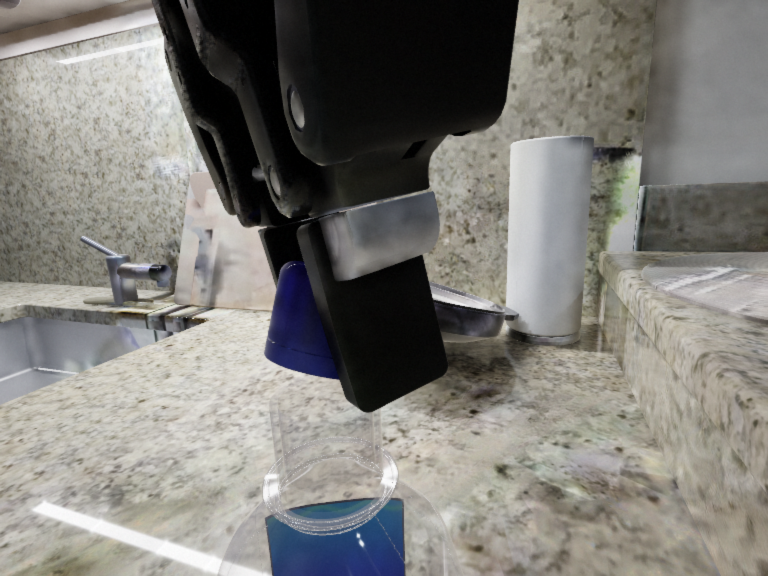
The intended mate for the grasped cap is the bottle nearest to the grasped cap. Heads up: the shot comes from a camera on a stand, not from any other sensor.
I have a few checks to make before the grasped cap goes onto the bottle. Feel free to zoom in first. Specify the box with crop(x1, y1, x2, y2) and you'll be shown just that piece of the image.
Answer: crop(190, 260, 430, 500)
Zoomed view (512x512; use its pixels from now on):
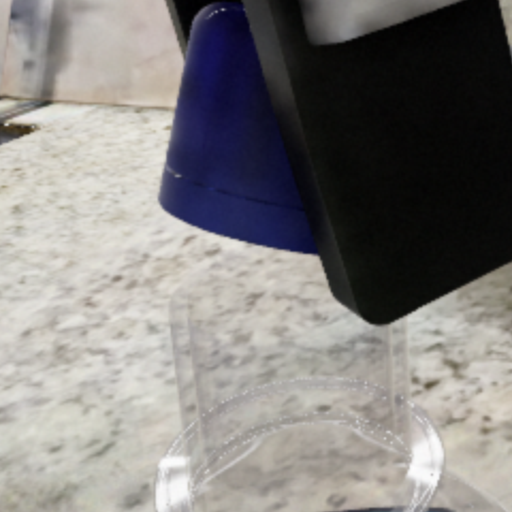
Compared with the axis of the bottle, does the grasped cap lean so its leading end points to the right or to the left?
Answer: Left
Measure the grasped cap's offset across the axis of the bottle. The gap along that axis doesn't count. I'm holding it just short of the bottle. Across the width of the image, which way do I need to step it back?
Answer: To the left.
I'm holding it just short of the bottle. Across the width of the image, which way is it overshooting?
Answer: To the right.
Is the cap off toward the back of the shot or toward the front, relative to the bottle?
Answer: Toward the back
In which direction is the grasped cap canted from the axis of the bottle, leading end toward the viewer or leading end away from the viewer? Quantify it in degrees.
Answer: 11 degrees toward
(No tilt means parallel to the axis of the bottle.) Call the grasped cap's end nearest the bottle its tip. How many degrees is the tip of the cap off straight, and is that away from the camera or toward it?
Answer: 11°, toward the camera
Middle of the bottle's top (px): (289, 291)
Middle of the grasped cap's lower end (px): (302, 220)
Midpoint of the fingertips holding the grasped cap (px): (370, 231)
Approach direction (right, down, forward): [0.04, 0.97, 0.22]
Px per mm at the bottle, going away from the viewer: 4.3
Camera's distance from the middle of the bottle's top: 9.9 cm
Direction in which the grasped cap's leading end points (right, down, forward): [-0.18, 0.98, 0.00]
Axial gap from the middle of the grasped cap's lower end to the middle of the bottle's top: 6.6 mm
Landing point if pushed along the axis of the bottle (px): (306, 275)
